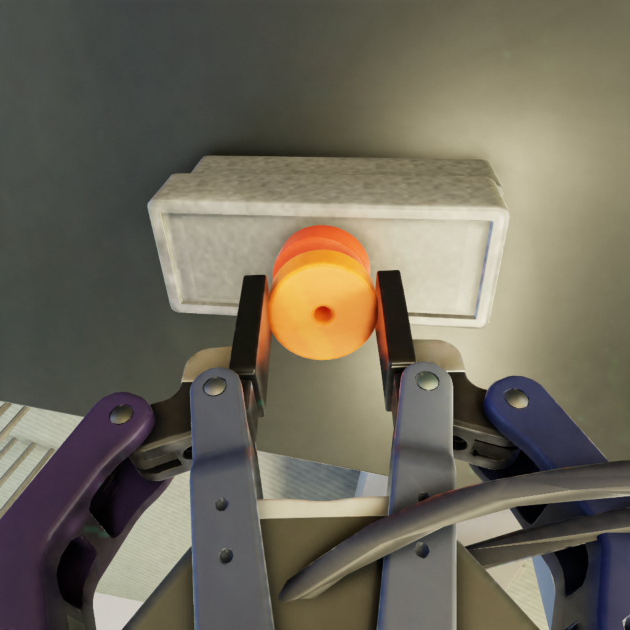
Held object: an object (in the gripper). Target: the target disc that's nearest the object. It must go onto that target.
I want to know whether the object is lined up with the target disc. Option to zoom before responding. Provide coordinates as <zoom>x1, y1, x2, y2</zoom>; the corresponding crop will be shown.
<zoom>230, 190, 430, 390</zoom>
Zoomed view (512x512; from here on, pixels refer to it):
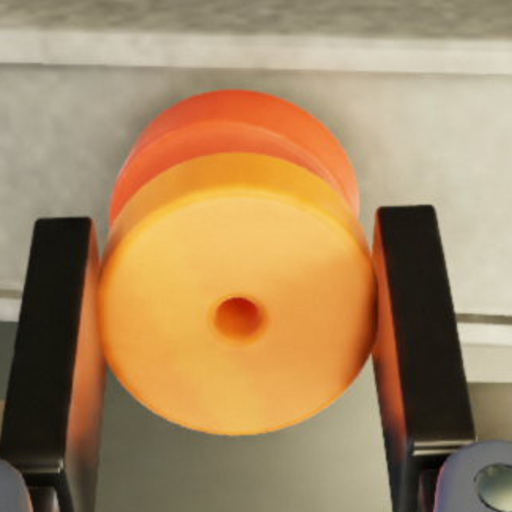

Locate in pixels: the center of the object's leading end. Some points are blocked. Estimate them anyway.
[235, 275]

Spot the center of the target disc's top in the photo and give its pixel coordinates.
[229, 237]

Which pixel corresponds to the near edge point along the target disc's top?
[257, 125]

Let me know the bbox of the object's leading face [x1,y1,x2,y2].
[102, 149, 370, 389]

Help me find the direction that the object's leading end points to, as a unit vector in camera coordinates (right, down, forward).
[0.00, -0.49, 0.87]

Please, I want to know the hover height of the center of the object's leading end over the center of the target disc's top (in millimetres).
12.5

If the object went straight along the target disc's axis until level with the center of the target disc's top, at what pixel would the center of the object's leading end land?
[247, 228]

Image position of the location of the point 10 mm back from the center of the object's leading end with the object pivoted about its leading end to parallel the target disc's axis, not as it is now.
[225, 318]

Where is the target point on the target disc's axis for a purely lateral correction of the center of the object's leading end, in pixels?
[216, 285]

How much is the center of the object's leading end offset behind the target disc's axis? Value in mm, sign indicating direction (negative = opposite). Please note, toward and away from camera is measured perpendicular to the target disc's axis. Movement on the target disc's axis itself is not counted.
-2.2

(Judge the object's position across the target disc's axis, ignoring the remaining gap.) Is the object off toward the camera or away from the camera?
toward the camera

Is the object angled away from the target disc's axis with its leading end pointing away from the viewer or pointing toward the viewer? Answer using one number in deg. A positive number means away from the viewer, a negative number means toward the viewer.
6

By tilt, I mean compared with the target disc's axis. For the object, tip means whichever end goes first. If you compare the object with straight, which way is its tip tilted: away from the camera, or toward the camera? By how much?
Away from the camera, 6 degrees

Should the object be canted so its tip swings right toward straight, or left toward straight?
Right

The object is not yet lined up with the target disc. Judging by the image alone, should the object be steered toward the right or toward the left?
Toward the left

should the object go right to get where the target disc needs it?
no
